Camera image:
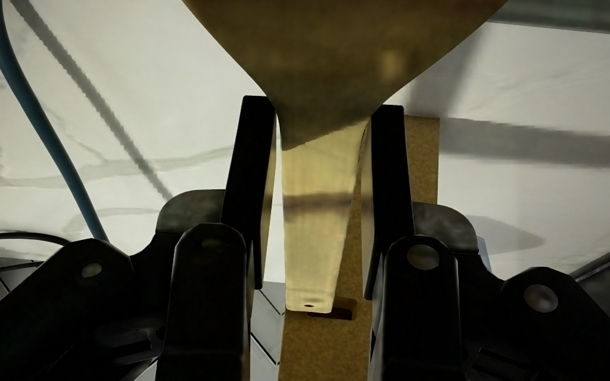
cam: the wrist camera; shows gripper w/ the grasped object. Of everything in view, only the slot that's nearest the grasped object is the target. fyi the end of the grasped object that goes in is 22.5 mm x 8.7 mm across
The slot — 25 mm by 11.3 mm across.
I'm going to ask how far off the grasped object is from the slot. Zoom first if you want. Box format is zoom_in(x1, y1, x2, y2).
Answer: zoom_in(240, 210, 410, 380)
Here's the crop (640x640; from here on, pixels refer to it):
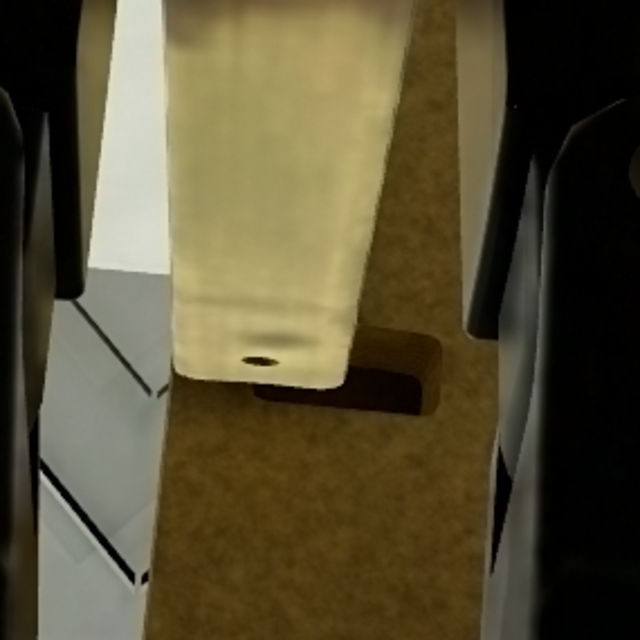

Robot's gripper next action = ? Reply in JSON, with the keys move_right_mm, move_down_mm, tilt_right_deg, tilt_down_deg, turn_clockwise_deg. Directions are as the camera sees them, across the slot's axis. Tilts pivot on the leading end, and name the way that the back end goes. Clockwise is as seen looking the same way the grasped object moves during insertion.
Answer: {"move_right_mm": 11.7, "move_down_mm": 0.9, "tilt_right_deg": 0, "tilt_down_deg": 4, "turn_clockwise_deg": 1}

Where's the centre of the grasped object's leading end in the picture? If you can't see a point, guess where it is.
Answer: [260, 355]

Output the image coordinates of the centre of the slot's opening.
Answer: [347, 365]

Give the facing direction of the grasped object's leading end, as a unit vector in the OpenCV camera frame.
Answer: [-0.01, 0.40, 0.92]

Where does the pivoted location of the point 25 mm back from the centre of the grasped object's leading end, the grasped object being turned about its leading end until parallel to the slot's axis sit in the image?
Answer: [262, 323]

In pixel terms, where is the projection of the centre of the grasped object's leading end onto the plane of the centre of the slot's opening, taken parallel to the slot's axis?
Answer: [259, 358]
